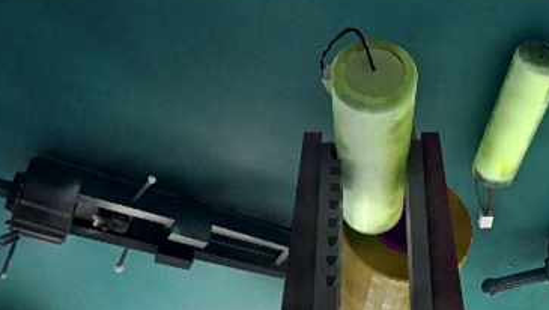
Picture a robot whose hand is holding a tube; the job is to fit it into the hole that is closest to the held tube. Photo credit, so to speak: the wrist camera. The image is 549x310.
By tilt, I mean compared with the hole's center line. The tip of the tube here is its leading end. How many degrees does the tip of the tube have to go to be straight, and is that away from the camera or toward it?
10°, toward the camera
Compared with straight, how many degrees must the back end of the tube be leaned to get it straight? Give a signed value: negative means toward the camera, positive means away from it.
+10°
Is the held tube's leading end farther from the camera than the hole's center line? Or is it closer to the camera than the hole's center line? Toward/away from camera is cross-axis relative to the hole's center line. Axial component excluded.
closer
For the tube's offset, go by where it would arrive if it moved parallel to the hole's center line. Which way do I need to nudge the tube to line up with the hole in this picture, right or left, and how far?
Right, 9.4 mm
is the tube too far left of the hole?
yes
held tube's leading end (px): (371, 208)
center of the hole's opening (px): (408, 222)
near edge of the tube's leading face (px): (364, 235)
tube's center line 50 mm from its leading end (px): (373, 77)
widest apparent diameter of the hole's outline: 62 px
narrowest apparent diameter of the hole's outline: 50 px
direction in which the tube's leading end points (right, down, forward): [-0.08, 0.42, 0.91]
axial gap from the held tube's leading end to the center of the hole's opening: 4.4 mm
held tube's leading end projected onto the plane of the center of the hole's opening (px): (369, 218)
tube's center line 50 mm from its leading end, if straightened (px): (406, 45)
